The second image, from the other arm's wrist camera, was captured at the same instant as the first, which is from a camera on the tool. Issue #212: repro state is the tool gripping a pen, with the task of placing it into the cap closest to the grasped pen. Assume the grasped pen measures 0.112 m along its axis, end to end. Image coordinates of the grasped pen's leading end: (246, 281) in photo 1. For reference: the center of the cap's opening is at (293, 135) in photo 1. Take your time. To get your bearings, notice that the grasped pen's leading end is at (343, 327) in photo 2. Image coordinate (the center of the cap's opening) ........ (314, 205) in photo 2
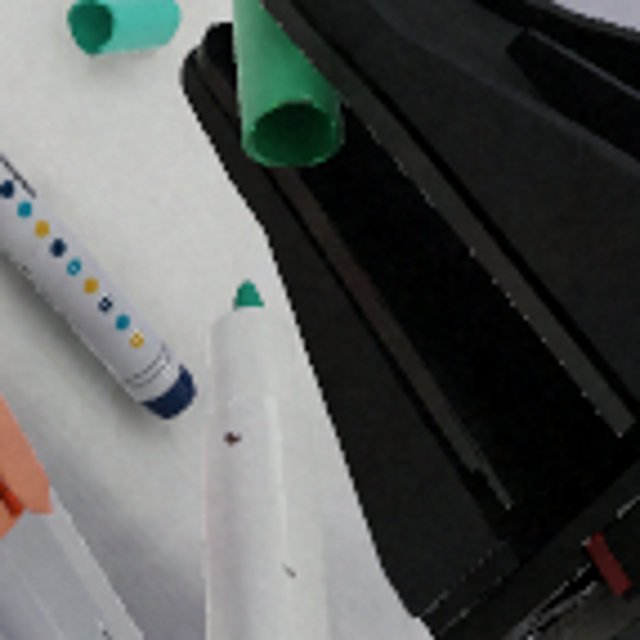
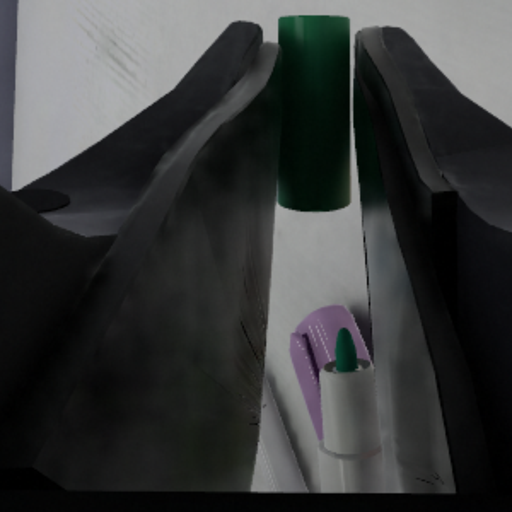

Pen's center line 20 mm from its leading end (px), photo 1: (257, 440)
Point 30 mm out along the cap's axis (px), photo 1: (315, 331)
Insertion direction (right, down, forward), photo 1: [0.01, -0.78, 0.62]
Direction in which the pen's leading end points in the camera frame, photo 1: [0.00, -0.84, 0.54]
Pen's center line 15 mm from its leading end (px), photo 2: (351, 422)
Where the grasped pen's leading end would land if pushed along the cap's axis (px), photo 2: (343, 200)
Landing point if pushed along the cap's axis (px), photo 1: (236, 150)
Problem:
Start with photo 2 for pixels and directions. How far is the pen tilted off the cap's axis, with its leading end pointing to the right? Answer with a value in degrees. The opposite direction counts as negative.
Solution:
-5
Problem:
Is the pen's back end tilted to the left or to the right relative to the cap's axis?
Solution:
Right
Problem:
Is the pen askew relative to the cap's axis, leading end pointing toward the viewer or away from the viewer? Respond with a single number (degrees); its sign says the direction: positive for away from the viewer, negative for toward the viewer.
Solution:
3
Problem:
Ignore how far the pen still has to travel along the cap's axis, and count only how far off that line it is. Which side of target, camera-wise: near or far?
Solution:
Far.
